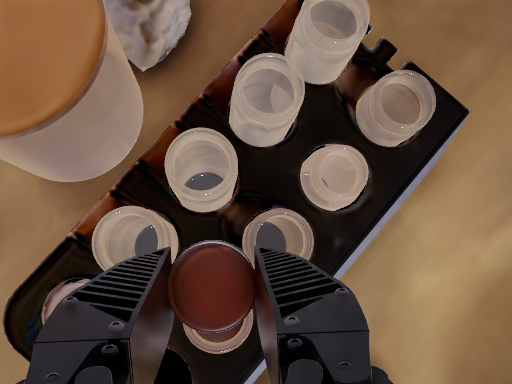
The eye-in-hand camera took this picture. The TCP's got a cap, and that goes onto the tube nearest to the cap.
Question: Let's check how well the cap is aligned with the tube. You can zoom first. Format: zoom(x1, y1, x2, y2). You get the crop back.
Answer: zoom(110, 164, 330, 384)
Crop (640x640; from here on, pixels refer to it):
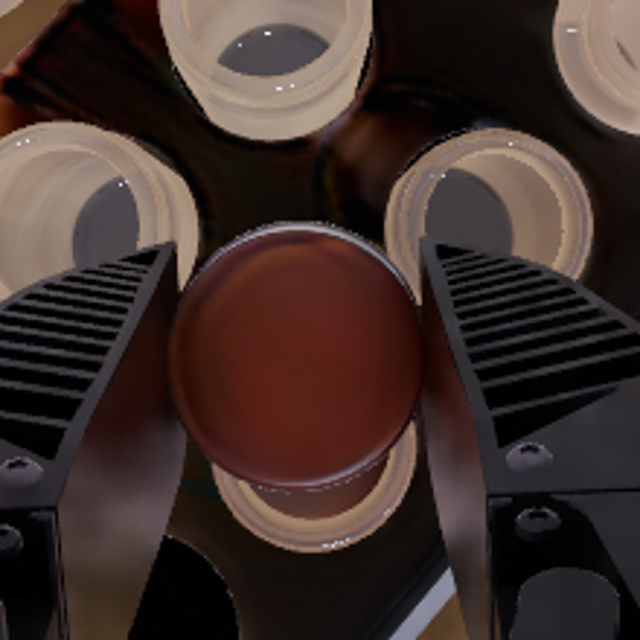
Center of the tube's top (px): (314, 451)
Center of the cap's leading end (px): (299, 346)
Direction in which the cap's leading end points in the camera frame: [-0.06, 0.06, 1.00]

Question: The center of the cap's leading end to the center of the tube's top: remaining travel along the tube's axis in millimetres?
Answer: Unclear when looking along the axis: roughly 0 to 20 mm. A look from the side would settle it.
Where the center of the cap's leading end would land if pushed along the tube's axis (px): (300, 341)
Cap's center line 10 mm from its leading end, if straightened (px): (299, 351)

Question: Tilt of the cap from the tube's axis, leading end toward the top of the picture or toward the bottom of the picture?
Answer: Up

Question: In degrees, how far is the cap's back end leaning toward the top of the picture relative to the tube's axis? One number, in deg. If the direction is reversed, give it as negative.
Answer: -3

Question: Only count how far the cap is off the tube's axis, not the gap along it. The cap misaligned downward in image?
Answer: No

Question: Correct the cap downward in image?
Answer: Yes

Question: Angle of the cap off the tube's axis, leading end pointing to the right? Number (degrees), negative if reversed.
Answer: 1
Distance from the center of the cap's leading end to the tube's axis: 14.2 mm
